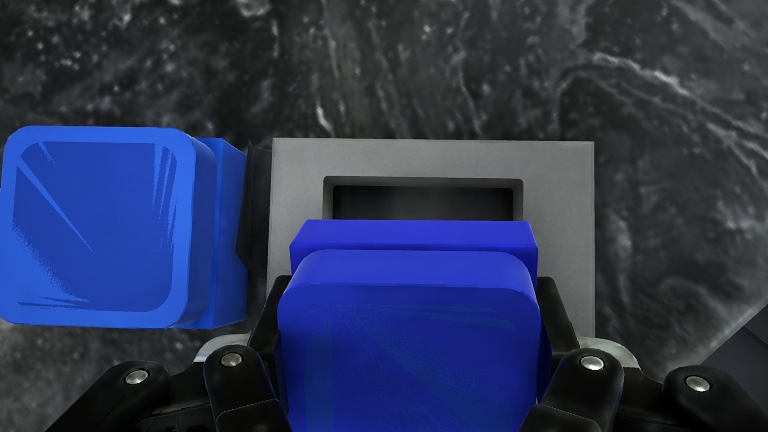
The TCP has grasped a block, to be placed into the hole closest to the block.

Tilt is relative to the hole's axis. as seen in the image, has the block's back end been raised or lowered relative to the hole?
it's been lowered.
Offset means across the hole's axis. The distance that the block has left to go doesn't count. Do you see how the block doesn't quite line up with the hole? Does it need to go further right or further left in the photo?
It needs to go further right.
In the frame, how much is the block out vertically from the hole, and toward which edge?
12.6 mm, toward the bottom edge
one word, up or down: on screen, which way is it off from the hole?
down
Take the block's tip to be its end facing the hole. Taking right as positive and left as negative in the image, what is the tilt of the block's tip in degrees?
3°
